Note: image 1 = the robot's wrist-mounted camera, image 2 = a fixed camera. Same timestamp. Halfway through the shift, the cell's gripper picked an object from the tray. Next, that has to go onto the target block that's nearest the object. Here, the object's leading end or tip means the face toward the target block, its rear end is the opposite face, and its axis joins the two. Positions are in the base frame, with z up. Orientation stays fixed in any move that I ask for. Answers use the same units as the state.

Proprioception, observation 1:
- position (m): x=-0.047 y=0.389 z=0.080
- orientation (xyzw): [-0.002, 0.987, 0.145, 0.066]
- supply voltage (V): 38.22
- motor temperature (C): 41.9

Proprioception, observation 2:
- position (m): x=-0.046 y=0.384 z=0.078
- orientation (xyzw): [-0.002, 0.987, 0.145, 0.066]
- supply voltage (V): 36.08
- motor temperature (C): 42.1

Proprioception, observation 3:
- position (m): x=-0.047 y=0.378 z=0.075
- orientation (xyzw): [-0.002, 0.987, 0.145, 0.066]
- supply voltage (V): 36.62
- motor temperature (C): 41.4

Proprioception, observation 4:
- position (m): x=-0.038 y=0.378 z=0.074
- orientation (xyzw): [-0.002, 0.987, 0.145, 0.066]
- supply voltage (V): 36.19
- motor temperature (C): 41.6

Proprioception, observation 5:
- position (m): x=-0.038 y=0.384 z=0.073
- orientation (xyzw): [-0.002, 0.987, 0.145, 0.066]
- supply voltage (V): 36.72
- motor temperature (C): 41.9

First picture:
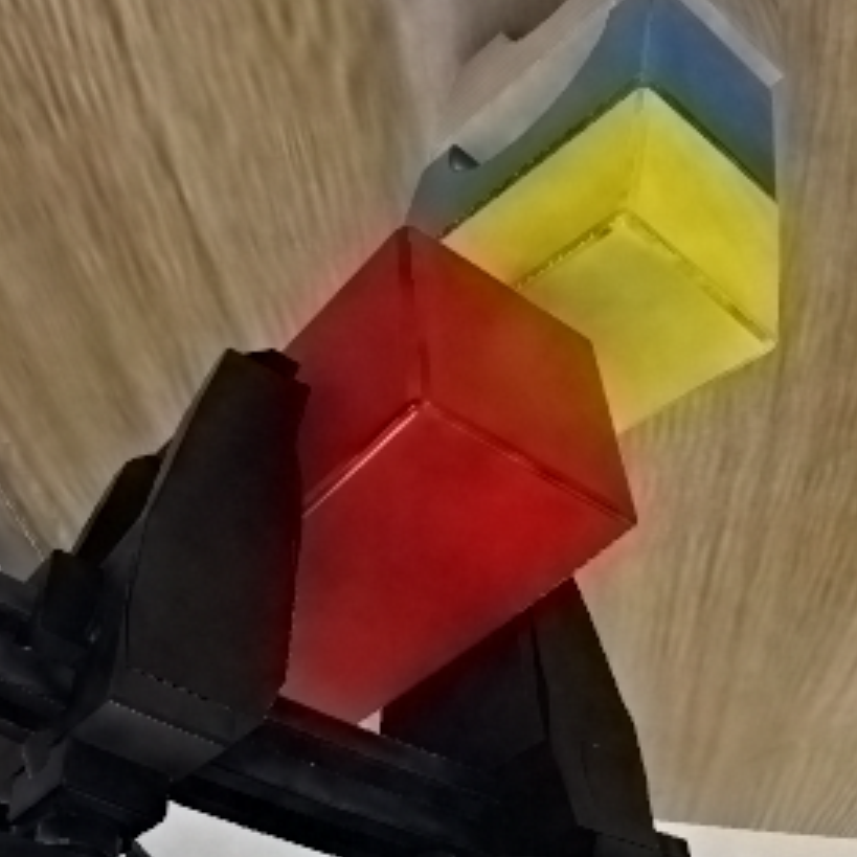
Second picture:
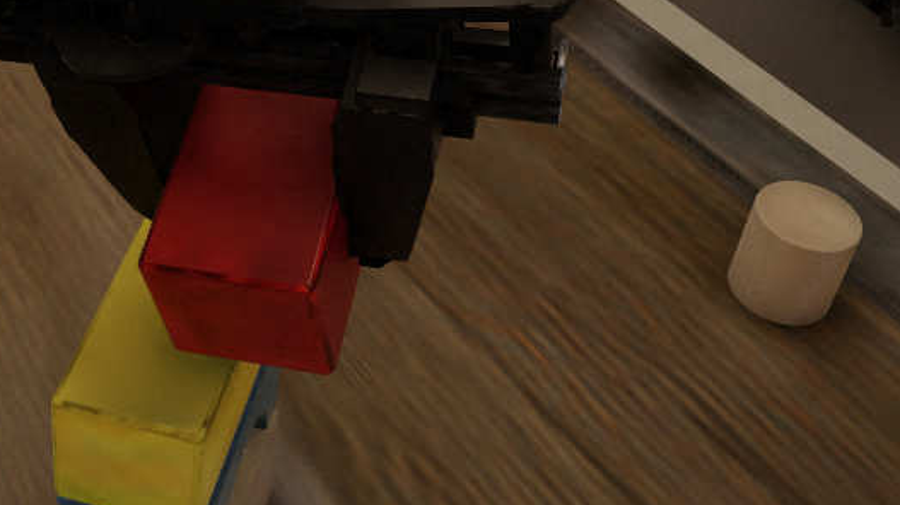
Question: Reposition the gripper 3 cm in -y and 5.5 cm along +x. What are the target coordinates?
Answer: x=0.017 y=0.354 z=0.073
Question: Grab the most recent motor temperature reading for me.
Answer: 41.9 C
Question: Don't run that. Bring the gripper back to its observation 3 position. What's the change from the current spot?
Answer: x=-0.009 y=-0.006 z=0.002
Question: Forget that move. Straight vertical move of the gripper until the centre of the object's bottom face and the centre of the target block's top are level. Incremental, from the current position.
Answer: x=0.000 y=0.000 z=-0.014
